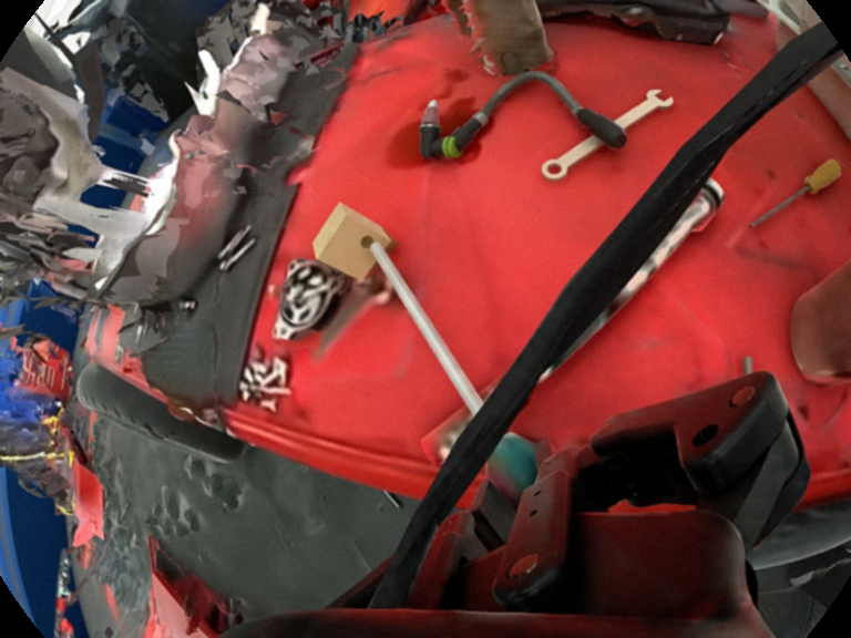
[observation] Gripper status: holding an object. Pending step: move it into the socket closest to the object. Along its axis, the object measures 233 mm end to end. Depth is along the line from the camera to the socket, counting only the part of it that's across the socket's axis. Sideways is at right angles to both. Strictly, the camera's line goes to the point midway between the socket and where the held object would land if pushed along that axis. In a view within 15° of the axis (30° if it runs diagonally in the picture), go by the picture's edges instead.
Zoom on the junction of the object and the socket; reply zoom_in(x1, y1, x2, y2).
zoom_in(300, 200, 420, 320)
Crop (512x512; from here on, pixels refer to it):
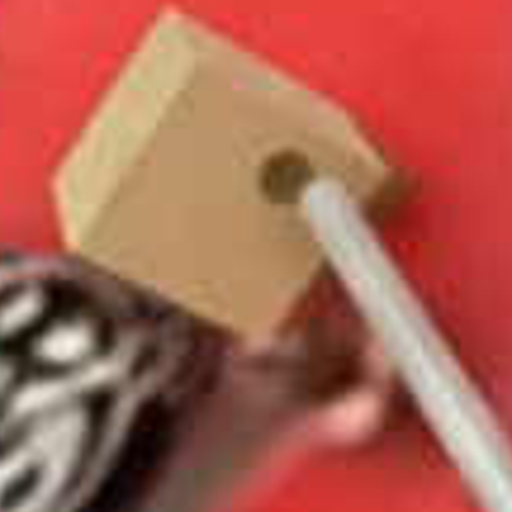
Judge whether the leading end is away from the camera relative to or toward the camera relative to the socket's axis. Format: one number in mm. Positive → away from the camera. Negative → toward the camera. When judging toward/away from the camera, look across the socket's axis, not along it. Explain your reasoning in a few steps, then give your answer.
Leading end at (318, 193), socket at (286, 177)
Gap along the axis ≈ 9.7 mm
Pushed straight in, it lands at (302, 167)
Its miss has a component of 0.6 px toward the camera
Scale that way ≈ 5.9 px/mm
Offset = 0.6 / 5.9 = 0.1 mm
Final answer: -0.1
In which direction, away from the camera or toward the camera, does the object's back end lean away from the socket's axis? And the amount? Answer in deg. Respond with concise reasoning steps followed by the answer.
Leading end at (318, 193)
50 mm back along its center line: (473, 442)
If it were straight, that would be at (424, 371)
The difference has a component of 98.2 px away from the camera
At about 6.55 px/mm, that's 98.2 / 6.55 = 15.0 mm
Its back end leans asin(15.0 / 50) = 17° that way, so its leading end points toward the camera
Final answer: Away, 17 deg
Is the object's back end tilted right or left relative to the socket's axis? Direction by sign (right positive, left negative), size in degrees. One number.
+1
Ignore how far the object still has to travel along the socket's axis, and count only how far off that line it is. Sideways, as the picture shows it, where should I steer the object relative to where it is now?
Further left
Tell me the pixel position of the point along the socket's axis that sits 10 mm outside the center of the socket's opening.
(301, 205)
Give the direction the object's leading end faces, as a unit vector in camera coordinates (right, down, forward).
[-0.47, -0.74, 0.49]
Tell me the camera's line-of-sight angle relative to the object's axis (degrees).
46 deg
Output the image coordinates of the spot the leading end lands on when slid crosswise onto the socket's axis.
(301, 204)
